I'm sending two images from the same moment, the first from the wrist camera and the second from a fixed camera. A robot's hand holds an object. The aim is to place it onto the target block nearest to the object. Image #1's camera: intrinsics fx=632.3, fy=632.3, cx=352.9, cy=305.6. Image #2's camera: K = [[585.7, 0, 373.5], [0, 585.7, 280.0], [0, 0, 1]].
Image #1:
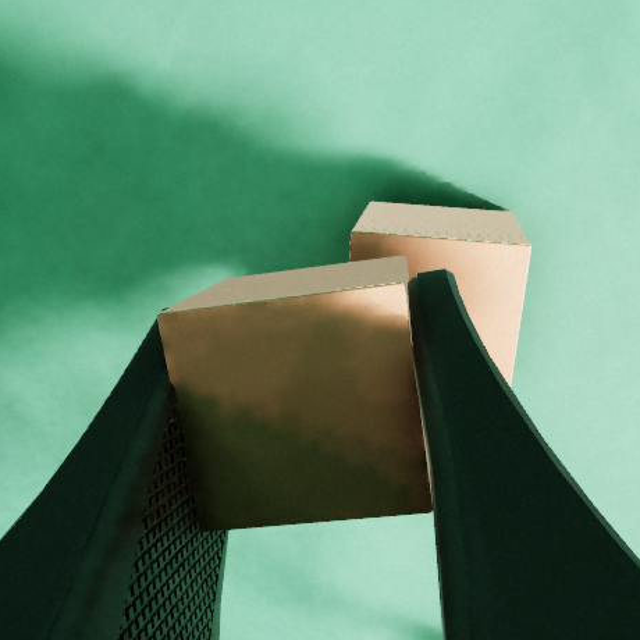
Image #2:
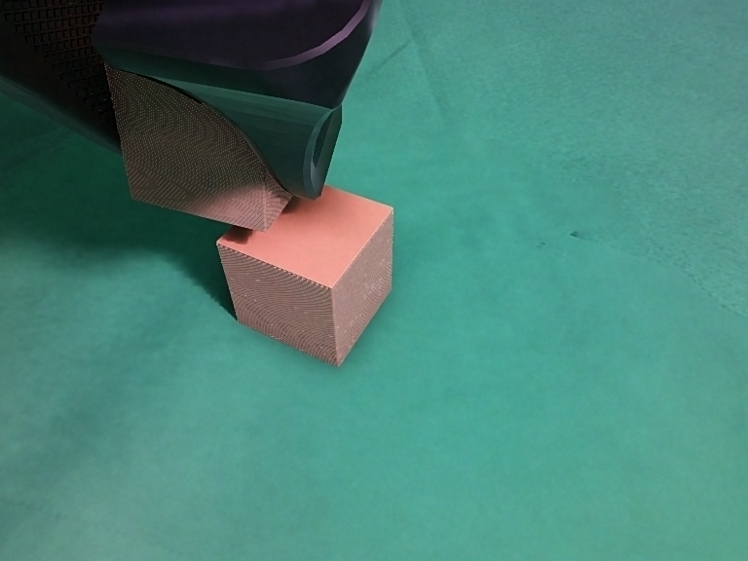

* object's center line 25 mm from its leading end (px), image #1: [302, 402]

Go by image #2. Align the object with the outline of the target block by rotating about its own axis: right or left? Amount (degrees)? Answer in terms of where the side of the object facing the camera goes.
left, 12 deg

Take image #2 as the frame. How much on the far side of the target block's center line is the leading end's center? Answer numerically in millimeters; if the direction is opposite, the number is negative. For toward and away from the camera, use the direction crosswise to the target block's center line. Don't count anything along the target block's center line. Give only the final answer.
7.9

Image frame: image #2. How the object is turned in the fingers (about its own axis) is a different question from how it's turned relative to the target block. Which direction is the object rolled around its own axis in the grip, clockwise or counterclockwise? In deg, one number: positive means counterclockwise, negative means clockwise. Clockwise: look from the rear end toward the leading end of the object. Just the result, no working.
-1
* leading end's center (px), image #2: [229, 182]
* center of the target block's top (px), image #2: [307, 223]
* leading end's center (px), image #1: [327, 352]
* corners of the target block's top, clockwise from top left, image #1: [349, 230], [533, 244], [509, 403], [342, 385]
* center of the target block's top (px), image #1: [432, 319]
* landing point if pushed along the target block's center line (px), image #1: [335, 332]
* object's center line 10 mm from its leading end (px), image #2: [226, 142]
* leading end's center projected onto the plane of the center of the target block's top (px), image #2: [236, 212]

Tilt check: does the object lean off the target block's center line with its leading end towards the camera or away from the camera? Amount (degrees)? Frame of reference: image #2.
towards, 5 deg

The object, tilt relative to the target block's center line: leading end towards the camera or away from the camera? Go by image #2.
towards

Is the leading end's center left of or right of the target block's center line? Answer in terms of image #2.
left

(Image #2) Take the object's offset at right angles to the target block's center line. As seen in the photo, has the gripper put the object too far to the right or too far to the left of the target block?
It has put it too far to the left.

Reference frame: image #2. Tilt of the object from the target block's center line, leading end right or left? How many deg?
left, 7 deg
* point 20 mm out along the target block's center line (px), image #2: [298, 151]
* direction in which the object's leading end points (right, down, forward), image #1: [0.09, -0.19, 0.98]

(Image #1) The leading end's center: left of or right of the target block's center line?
left
